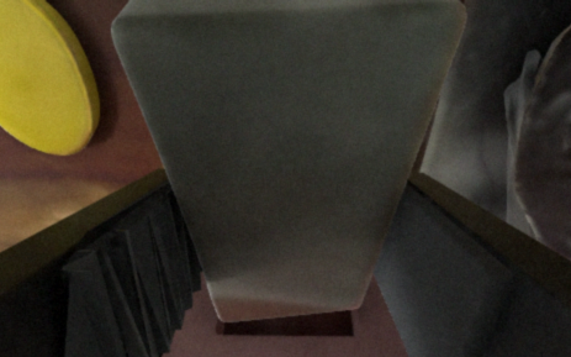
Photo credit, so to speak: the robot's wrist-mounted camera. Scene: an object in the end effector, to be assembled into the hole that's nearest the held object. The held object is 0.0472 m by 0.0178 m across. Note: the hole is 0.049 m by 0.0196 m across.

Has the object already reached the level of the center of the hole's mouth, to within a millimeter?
no
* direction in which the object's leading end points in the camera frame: [-0.02, 0.63, 0.78]
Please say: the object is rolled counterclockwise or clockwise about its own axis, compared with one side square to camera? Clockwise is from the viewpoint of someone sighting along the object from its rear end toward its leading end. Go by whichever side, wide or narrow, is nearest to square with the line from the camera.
counterclockwise
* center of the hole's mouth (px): [288, 309]
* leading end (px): [288, 294]
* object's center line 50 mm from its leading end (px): [287, 179]
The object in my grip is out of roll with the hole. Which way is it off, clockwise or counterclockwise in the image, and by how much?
Counterclockwise, by 7°.
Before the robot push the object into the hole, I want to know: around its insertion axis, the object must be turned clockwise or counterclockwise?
Clockwise
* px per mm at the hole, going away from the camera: 2.5
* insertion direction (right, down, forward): [-0.01, 0.68, 0.73]
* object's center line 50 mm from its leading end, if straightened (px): [286, 170]
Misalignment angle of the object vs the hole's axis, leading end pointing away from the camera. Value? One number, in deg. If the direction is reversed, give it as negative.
4
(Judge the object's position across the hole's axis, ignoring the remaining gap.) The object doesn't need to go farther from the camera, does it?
No, it doesn't.
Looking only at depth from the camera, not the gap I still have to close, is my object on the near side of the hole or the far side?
It's on the far side.
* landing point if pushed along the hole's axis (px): [288, 302]
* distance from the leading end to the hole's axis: 3.1 mm
